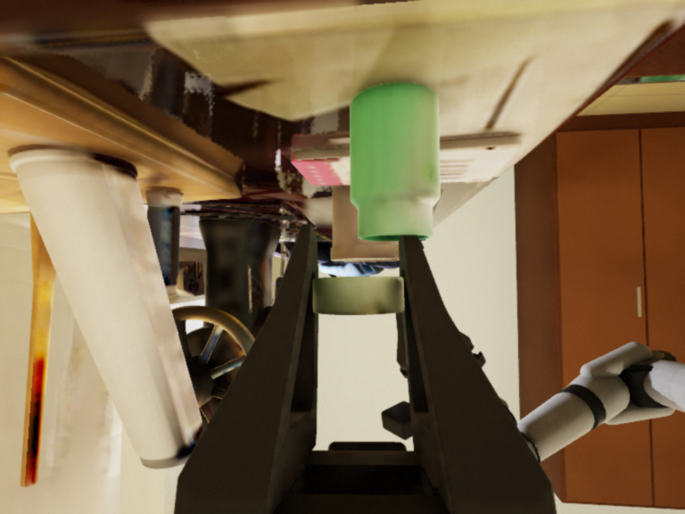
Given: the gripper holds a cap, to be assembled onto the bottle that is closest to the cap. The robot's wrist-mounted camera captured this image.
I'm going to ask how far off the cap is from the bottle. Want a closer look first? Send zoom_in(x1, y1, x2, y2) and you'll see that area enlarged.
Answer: zoom_in(270, 180, 550, 460)
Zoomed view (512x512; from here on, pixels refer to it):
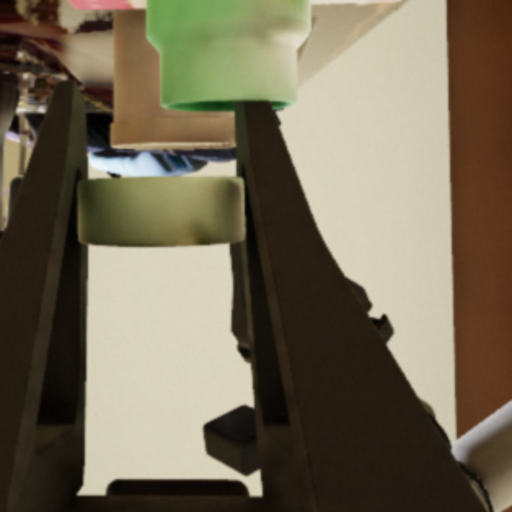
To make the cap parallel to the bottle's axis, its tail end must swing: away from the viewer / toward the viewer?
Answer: Away
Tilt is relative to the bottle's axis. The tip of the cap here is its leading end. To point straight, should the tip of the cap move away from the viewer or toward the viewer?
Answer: toward
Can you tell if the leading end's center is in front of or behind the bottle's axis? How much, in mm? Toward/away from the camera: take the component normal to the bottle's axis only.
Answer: Hard to tell from this view: somewhere between 9.0 mm in front and 4.0 mm behind. I'd look again from closer, or from another side.
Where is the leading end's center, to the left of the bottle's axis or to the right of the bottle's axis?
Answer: Left
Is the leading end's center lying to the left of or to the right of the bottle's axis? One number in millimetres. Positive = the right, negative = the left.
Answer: -12.3
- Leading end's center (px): (160, 178)
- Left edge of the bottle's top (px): (159, 107)
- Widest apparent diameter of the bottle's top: 137 px
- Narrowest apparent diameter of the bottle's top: 12 px
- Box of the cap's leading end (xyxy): [77, 175, 243, 180]
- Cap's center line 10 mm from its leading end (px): (161, 235)
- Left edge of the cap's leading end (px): (78, 180)
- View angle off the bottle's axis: 85°
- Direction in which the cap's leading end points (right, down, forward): [-0.02, -1.00, 0.08]
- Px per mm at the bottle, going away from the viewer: 0.6
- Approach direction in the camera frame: [0.00, -1.00, 0.04]
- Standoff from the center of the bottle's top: 13.1 mm
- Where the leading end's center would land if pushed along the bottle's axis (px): (159, 105)
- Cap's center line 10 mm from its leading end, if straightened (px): (160, 234)
